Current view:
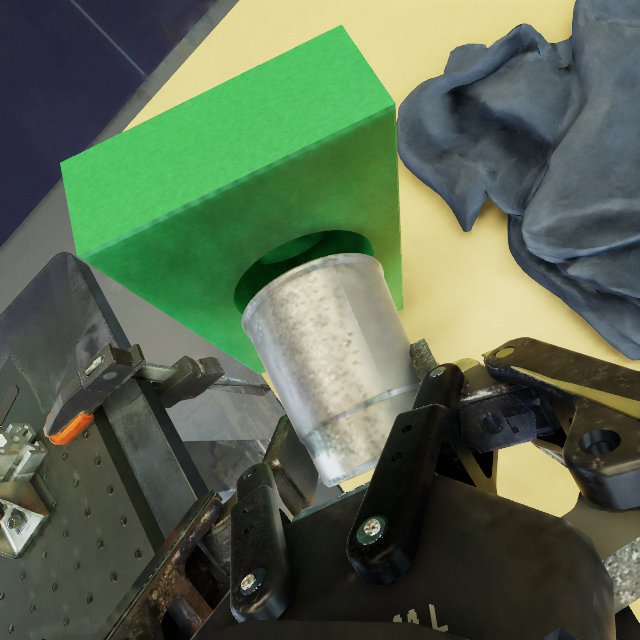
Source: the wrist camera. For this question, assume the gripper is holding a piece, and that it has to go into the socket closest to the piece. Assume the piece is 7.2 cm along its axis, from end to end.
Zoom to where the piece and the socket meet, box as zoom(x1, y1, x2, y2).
zoom(120, 110, 510, 500)
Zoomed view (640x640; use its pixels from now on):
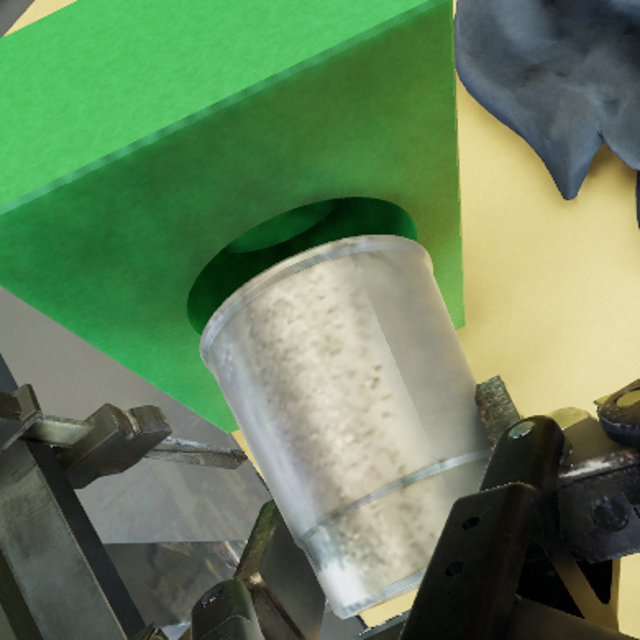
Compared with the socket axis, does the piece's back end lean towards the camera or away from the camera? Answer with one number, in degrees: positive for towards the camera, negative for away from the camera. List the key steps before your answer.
If it were straight, the piece would be seen about 64° from end-on
It's seen about 66° from end-on
Its back end leans 66 - 64 = 2° away from the camera, so its leading end points towards the camera
=> -2
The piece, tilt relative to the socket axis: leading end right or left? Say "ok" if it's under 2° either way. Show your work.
Leading end at (317, 312)
50 mm back along its center line: (398, 488)
If it were straight, that would be at (395, 488)
The difference has a component of 2.6 px right
At about 4.25 px/mm, that's 2.6 / 4.25 = 0.6 mm
Its back end leans asin(0.6 / 50) = 1° that way, so its leading end points left
=> ok
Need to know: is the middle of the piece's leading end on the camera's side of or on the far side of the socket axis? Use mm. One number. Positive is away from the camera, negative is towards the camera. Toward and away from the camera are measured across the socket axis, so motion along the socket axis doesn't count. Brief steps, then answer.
Leading end at (317, 312), socket at (306, 281)
Gap along the axis ≈ 12.3 mm
Pushed straight in, it lands at (301, 274)
Its miss has a component of 8.3 px towards the camera
Scale that way ≈ 1.77 px/mm
Offset = 8.3 / 1.77 = 4.7 mm
=> -4.7
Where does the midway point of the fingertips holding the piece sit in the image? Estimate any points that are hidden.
(398, 467)
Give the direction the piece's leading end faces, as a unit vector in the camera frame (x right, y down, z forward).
[-0.38, -0.85, 0.37]
